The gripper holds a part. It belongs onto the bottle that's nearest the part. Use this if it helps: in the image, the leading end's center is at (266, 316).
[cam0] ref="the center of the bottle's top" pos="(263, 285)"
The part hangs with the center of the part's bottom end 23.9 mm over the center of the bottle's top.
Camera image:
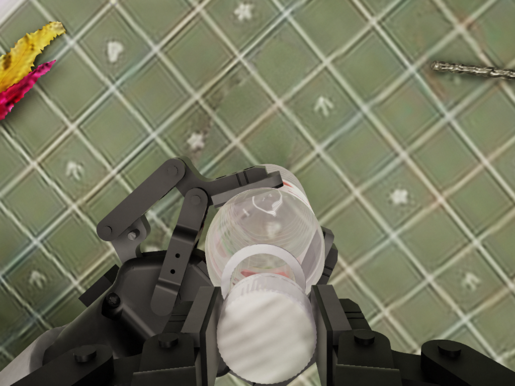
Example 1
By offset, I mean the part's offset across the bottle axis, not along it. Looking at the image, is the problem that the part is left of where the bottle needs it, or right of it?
It's right of it.
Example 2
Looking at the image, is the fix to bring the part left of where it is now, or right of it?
The fix is to bring it left.
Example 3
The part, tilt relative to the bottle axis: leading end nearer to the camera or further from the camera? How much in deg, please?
0°
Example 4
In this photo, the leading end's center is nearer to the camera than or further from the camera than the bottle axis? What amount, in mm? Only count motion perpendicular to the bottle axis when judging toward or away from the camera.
2 mm further
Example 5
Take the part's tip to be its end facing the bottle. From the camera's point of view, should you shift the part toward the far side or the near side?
The near side
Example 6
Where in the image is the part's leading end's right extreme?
(312, 318)
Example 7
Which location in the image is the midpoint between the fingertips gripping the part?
(266, 320)
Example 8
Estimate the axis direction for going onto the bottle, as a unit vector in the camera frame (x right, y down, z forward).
[0.03, -0.15, 0.99]
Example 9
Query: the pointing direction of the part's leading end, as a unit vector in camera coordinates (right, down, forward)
[0.02, -0.15, 0.99]
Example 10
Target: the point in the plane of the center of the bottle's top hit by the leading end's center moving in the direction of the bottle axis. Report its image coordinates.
(267, 291)
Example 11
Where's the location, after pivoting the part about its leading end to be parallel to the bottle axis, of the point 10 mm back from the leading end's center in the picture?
(266, 330)
